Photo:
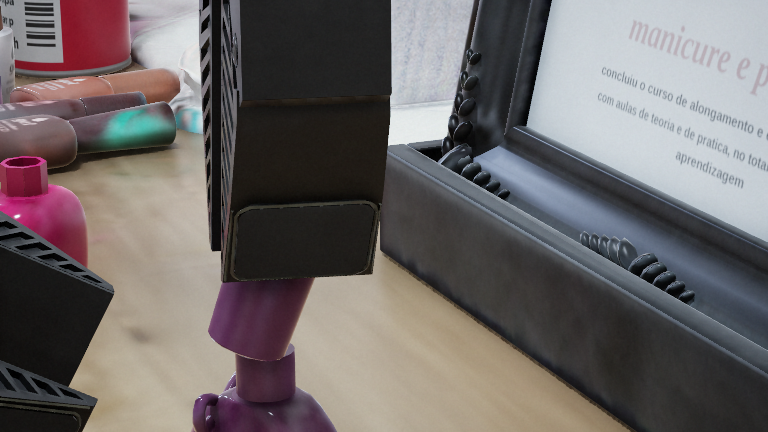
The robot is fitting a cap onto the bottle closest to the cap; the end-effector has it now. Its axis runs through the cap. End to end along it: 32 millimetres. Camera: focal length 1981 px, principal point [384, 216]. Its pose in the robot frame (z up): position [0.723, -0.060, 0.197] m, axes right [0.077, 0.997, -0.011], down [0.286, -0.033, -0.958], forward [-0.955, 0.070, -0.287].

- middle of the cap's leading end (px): [245, 344]
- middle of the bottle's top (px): [264, 349]
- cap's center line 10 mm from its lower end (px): [262, 296]
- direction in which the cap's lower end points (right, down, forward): [-0.33, 0.92, 0.22]
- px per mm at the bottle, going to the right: 5.2
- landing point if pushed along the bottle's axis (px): [246, 365]
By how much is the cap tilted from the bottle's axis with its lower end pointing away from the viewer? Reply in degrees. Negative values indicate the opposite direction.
-1
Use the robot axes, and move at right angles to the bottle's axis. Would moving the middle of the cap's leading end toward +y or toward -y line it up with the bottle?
+y
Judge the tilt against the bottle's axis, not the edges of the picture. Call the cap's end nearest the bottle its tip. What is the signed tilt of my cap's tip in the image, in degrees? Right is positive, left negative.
-20°
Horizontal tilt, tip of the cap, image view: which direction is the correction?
Right
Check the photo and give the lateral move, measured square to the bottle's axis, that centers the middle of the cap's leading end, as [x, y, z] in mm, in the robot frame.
[-8.5, 3.6, 0.0]
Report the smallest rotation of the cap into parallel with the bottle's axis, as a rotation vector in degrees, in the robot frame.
[20, 1, 0]
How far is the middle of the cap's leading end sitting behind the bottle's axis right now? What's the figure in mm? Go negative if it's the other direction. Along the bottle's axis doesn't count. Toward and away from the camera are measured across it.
-8
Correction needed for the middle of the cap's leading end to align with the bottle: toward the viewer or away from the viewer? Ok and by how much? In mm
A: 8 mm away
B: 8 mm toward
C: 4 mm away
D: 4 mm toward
A
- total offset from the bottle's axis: 9 mm
